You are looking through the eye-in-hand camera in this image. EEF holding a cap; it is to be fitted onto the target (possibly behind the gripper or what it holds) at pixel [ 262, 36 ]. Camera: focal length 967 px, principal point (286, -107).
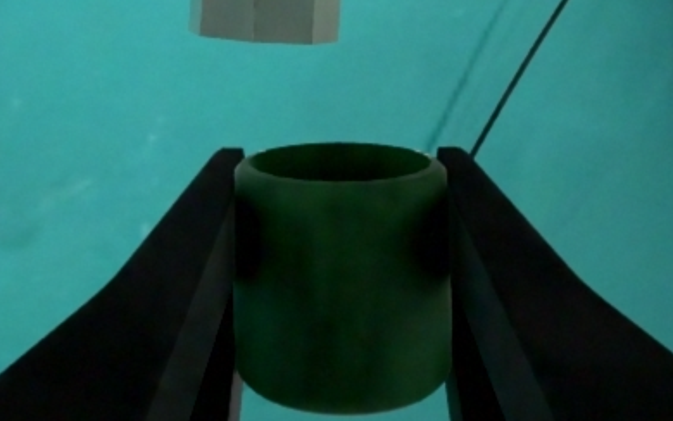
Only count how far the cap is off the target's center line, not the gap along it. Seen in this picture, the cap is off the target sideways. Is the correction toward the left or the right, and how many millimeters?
Toward the left, 10 mm
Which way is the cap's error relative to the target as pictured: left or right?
Right
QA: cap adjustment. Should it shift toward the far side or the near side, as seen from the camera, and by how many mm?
Far side, 11 mm
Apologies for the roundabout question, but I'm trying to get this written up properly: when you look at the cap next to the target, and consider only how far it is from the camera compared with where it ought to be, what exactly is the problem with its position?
It's too close to the camera
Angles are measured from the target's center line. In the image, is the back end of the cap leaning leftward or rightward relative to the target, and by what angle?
Rightward, 4°
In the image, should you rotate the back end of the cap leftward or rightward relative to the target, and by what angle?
Leftward, 4°
